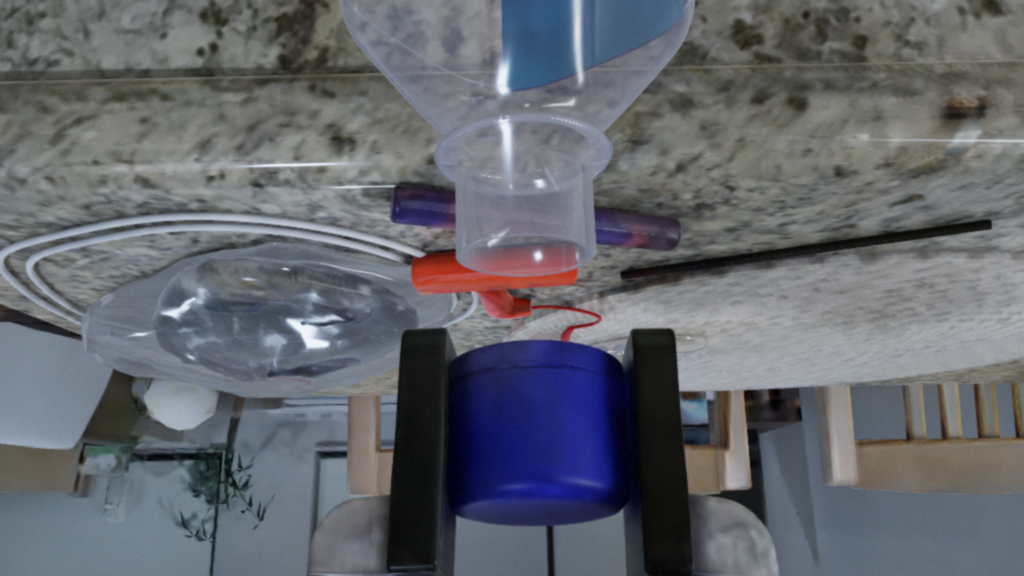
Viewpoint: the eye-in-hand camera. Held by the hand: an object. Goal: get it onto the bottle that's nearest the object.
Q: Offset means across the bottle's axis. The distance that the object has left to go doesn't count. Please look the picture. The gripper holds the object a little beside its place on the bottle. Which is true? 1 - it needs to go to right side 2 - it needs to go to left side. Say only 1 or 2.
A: 2
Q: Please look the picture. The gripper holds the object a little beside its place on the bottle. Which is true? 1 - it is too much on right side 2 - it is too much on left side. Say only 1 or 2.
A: 1
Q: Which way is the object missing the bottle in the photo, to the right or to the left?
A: It's missing it to the right.
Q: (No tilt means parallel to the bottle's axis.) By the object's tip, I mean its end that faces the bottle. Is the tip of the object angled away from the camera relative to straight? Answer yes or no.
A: yes
